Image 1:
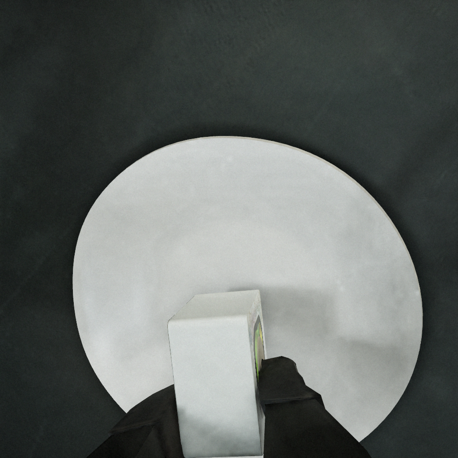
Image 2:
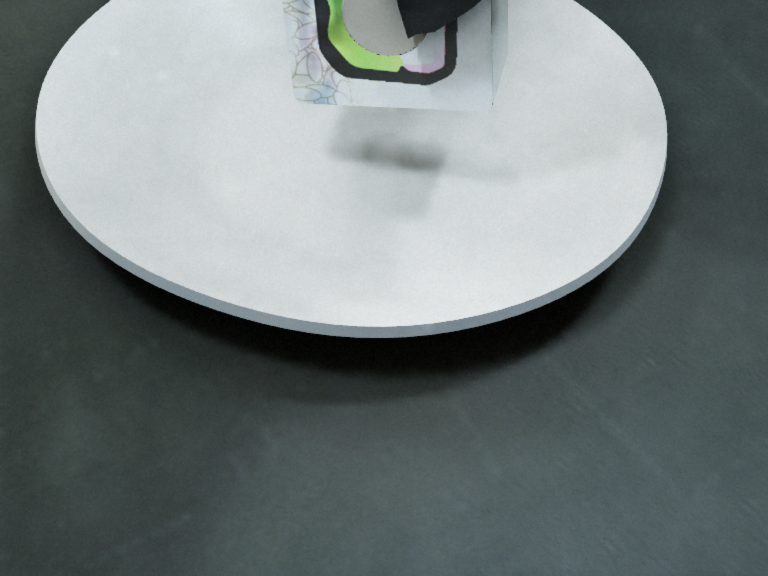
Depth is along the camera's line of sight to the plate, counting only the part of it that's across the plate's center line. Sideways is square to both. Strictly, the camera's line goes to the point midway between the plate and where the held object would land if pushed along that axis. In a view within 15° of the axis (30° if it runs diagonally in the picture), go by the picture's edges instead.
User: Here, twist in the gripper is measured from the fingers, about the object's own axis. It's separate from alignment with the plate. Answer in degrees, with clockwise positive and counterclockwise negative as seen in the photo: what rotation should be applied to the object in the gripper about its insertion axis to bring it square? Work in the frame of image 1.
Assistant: -9°
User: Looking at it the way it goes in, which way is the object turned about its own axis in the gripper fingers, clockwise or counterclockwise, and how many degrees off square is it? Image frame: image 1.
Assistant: 9° clockwise
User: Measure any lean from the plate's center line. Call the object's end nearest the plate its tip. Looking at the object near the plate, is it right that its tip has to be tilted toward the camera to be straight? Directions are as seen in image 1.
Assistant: Yes
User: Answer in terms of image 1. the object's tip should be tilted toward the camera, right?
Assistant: yes
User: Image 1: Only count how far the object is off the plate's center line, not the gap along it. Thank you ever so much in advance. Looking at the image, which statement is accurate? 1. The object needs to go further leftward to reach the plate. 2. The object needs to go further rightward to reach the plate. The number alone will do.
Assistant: 1
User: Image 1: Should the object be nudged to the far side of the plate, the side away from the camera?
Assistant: No
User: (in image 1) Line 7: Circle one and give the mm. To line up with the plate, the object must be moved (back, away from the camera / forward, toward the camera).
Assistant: Forward, toward the camera, 6.5 mm
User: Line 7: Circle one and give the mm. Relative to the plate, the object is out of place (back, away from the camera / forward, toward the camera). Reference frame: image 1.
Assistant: Back, away from the camera, 6.5 mm
